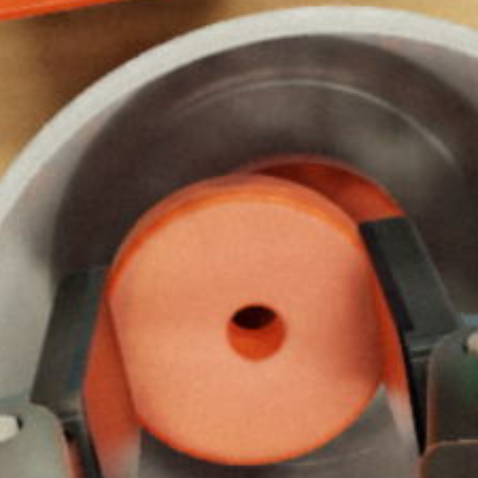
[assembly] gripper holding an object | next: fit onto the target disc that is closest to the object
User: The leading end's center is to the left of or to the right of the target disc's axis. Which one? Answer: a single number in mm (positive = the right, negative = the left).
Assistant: -8.0
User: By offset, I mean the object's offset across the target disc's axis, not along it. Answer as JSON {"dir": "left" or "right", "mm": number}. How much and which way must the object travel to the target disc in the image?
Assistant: {"dir": "right", "mm": 8.0}
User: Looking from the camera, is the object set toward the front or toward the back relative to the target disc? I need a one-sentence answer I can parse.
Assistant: It is set toward the front.
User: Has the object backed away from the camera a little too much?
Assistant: No
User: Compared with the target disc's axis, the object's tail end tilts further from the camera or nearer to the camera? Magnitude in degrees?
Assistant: 3 degrees further
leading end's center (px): [244, 306]
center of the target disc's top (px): [299, 289]
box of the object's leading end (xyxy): [105, 172, 382, 432]
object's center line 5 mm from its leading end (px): [245, 320]
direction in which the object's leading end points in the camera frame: [0.00, -0.29, 0.96]
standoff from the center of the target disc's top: 14.2 mm
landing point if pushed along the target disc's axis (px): [240, 277]
